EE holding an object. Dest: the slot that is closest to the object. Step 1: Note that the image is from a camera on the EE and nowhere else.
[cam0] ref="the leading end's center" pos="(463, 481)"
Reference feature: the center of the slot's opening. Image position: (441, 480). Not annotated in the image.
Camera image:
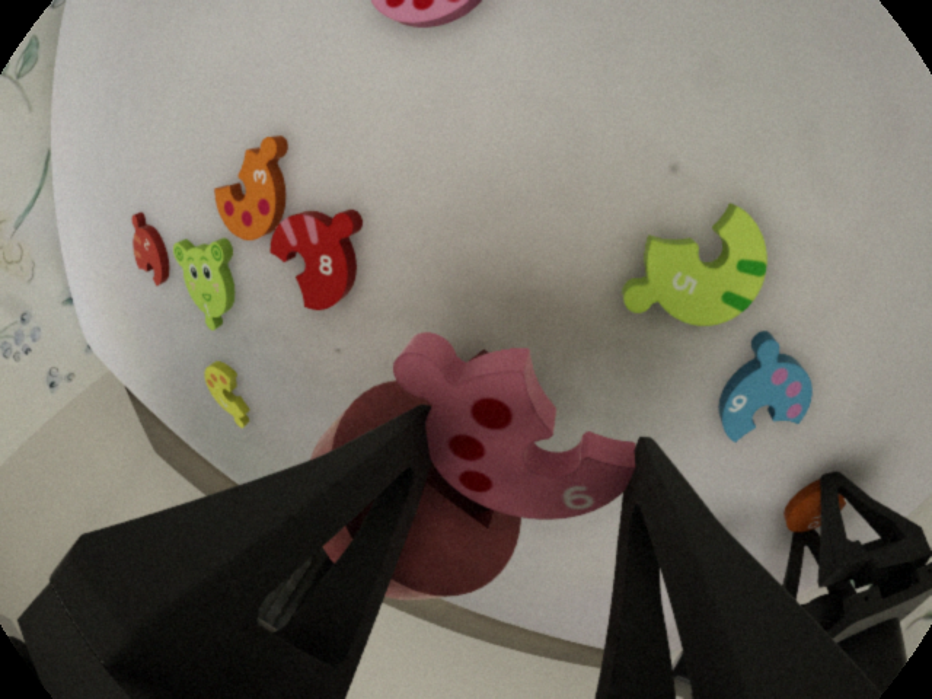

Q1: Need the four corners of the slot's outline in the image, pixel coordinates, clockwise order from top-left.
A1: (393, 425), (495, 507), (488, 529), (380, 445)

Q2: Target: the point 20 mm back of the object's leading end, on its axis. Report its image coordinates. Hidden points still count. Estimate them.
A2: (517, 454)

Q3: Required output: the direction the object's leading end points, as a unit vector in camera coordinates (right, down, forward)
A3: [-0.63, 0.53, 0.56]

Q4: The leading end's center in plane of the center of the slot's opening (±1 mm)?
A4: No

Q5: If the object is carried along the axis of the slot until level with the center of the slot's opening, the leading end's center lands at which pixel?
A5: (433, 495)

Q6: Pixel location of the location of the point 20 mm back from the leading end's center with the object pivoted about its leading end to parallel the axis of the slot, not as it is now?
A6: (517, 454)

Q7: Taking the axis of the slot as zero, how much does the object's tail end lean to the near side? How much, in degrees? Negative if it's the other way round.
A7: 0

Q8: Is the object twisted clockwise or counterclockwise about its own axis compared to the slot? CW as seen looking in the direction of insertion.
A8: Counterclockwise

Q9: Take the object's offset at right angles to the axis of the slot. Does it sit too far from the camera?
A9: No.

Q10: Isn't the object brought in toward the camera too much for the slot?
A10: Yes
